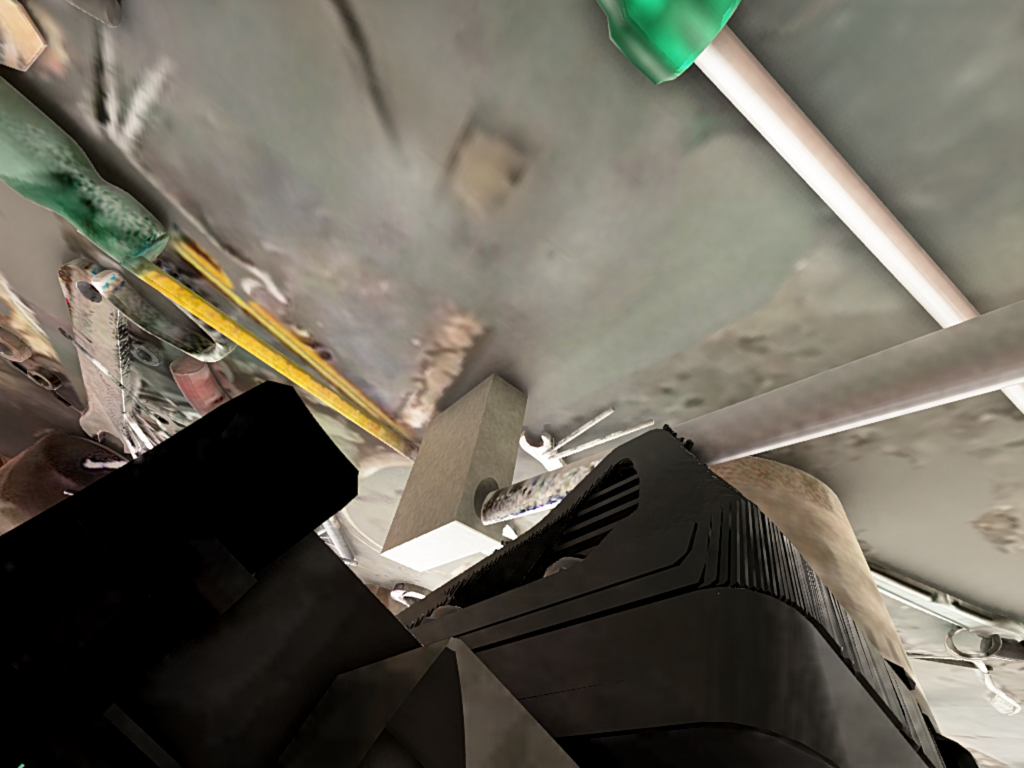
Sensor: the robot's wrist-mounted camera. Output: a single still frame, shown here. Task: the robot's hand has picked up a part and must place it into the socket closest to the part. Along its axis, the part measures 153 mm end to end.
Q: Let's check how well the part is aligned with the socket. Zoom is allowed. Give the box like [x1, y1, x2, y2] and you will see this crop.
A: [420, 450, 560, 590]
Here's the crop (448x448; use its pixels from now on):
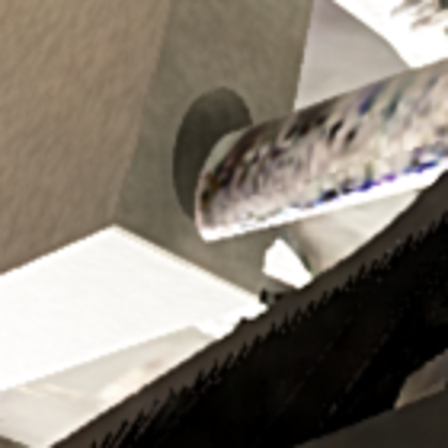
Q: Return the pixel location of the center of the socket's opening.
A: [215, 153]
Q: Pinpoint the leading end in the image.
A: [219, 186]
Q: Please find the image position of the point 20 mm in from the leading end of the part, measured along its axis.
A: [321, 154]
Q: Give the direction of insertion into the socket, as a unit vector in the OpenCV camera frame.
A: [-0.63, 0.45, 0.63]
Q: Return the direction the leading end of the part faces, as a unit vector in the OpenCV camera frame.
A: [-0.58, 0.38, 0.72]
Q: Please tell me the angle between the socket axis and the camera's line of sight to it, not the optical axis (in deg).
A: 41
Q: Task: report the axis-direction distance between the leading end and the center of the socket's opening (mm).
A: 1
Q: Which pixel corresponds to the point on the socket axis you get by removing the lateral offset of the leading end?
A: [221, 150]
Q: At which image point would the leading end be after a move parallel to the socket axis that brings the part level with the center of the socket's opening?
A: [212, 189]
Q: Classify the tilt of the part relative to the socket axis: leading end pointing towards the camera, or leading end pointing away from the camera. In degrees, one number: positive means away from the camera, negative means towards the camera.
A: 6
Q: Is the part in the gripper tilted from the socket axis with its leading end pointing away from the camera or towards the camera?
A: away
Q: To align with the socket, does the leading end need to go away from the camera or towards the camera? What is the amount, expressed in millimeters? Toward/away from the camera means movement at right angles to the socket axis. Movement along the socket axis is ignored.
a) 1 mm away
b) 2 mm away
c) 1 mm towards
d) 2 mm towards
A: b
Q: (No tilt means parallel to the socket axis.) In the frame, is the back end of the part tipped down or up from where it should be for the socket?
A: down
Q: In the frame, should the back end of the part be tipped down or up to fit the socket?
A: up
